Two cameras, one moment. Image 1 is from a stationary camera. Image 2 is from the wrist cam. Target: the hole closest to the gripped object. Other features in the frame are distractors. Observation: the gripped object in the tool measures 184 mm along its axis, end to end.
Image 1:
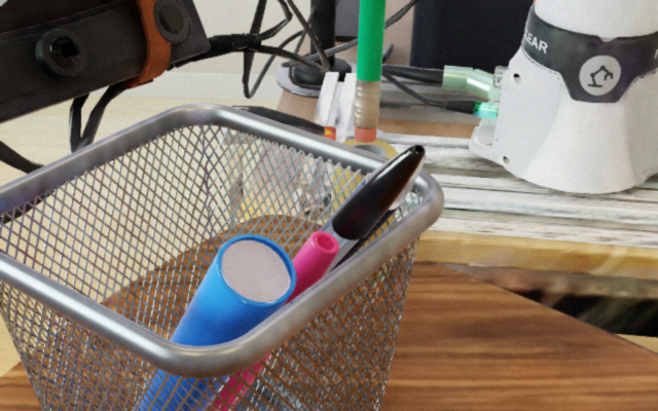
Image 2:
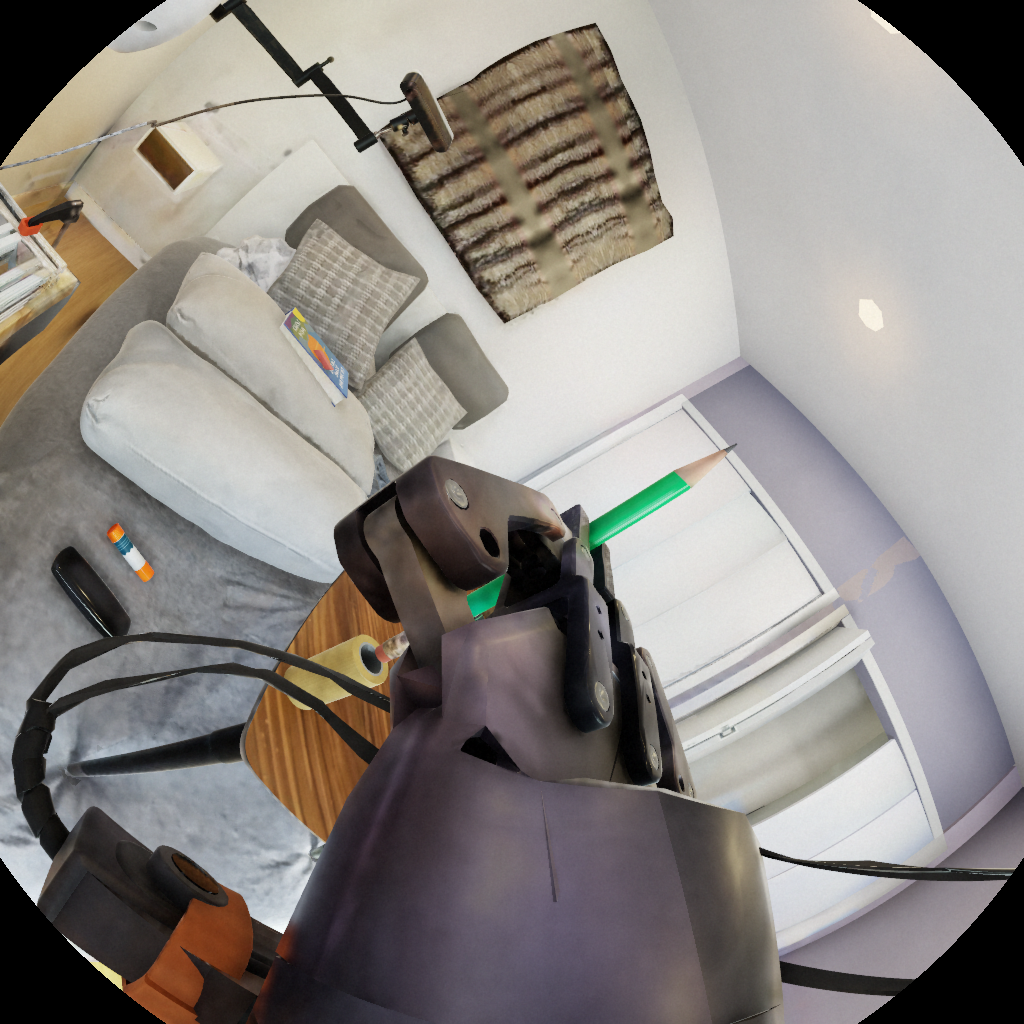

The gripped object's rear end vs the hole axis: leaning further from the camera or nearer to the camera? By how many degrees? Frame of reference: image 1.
Further, 5.0 degrees

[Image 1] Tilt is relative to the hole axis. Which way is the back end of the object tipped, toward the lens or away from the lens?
Away from the lens

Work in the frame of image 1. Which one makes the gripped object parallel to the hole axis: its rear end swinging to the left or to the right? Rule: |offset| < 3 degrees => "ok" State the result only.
ok

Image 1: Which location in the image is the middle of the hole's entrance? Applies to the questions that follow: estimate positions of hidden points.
(364, 153)

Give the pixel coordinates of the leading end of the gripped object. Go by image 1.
(364, 140)

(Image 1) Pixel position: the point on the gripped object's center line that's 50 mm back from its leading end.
(373, 14)

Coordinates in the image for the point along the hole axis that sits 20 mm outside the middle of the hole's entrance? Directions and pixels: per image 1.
(365, 107)

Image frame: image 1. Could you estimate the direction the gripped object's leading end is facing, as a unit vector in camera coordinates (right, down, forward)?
[-0.04, 0.89, 0.46]

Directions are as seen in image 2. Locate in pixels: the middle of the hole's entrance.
(371, 659)

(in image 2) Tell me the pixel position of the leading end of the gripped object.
(380, 655)

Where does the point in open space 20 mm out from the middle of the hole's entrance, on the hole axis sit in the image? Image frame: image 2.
(402, 645)

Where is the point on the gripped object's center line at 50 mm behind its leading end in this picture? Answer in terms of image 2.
(459, 610)

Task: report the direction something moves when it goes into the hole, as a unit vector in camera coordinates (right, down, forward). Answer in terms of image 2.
[-0.87, 0.46, 0.19]

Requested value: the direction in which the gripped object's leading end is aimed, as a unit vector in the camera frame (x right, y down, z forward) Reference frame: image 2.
[-0.82, 0.53, 0.23]

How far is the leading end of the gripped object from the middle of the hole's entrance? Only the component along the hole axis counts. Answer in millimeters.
6.1 mm

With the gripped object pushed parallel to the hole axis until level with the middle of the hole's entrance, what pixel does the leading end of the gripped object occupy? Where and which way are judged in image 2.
(371, 659)

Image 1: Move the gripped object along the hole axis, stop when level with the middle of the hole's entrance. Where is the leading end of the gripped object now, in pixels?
(364, 153)

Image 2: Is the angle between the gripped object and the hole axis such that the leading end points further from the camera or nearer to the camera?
Further

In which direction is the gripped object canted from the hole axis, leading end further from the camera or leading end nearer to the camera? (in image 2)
Further
